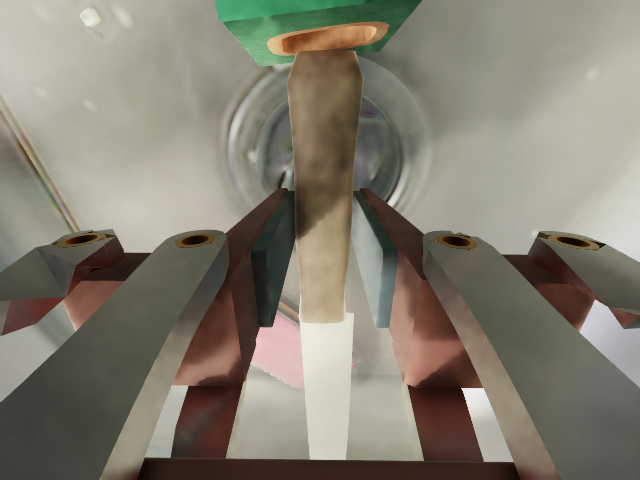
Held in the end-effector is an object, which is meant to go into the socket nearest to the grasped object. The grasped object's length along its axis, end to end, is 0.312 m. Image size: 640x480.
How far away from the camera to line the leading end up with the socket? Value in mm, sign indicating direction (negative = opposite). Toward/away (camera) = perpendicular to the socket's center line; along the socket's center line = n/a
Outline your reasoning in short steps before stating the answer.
Leading end at (325, 49), socket at (326, 40)
Gap along the axis ≈ 1.5 mm
Pushed straight in, it lands at (325, 43)
Its miss has a component of 2.9 px away from the camera
Scale that way ≈ 0.99 px/mm
Offset = 2.9 / 0.99 = 2.9 mm
So: -2.9

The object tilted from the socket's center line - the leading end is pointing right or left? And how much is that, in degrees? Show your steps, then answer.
Leading end at (325, 49)
50 mm back along its center line: (324, 204)
If it were straight, that would be at (338, 205)
The difference has a component of 14.8 px left
At about 2.57 px/mm, that's 14.8 / 2.57 = 5.8 mm
Its tail end leans asin(5.8 / 50) = 7° that way, so its leading end points right
So: 7° right

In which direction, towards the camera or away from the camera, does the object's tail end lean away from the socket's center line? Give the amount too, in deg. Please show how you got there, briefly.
If it were straight, the object would be seen about 77° from end-on
It's seen about 80° from end-on
Its tail end leans 80 - 77 = 3° away from the camera, so its leading end points towards the camera
So: 3° away
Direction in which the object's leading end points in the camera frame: [0.00, -0.90, -0.44]
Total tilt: 7°
